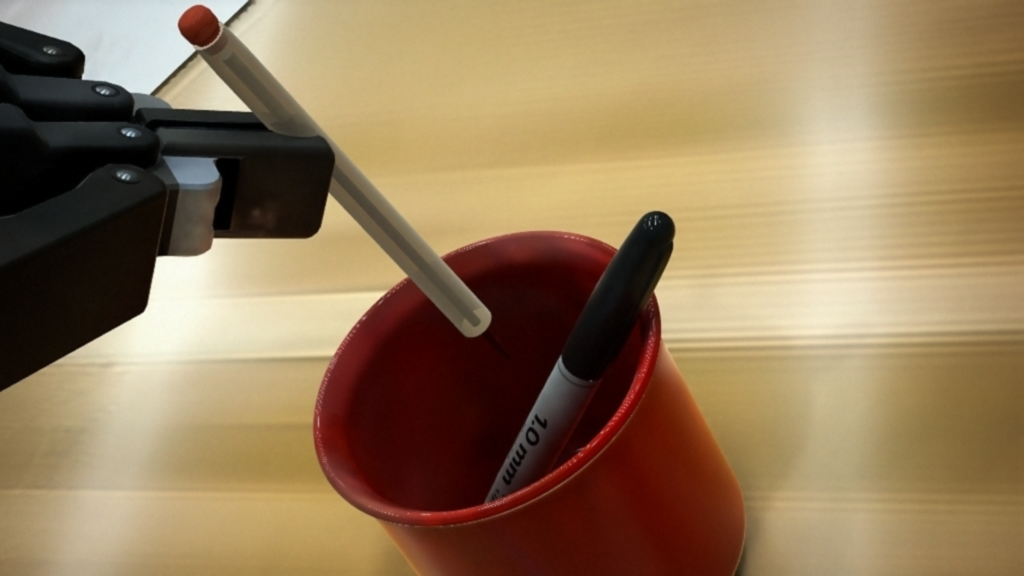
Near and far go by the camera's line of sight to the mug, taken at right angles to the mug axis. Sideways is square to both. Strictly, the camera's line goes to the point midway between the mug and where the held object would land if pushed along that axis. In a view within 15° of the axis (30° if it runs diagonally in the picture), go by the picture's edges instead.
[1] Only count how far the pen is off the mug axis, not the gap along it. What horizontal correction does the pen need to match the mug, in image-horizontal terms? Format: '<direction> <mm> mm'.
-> left 7 mm
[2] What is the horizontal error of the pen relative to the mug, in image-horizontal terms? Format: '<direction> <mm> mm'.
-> right 7 mm
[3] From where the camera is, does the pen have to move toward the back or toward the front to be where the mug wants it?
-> back
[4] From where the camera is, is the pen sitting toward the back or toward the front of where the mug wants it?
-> front
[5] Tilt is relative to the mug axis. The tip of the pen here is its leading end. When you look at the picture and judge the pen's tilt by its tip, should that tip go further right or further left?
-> The tip should go further left.
